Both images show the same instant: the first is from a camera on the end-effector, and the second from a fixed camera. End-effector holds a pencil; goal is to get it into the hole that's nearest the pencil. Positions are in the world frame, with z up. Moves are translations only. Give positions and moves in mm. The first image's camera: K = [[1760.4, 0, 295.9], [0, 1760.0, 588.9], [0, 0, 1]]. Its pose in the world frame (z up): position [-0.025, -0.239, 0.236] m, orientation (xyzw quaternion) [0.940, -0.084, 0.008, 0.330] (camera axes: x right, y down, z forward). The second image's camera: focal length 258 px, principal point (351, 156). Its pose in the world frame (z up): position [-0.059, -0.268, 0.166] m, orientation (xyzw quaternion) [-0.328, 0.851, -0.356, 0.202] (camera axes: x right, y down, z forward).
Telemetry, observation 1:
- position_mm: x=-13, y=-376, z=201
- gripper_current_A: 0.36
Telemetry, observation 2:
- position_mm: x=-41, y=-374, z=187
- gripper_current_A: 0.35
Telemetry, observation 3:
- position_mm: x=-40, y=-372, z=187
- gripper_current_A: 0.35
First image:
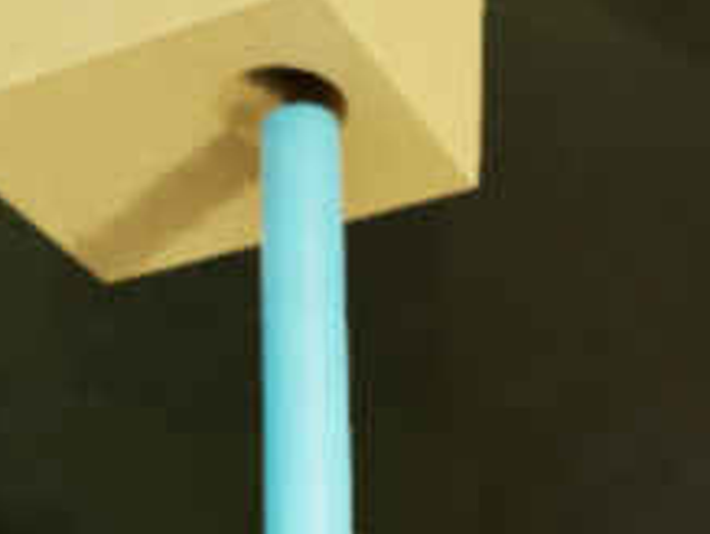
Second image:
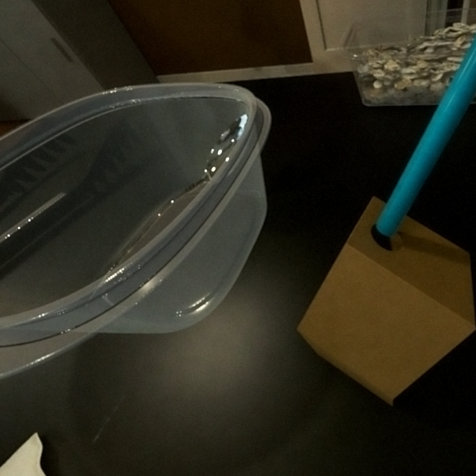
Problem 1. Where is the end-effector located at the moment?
x=-40, y=-372, z=187
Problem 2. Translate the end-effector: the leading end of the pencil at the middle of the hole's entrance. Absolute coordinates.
x=-41, y=-371, z=186
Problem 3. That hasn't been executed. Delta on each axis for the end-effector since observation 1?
x=-27, y=4, z=-14
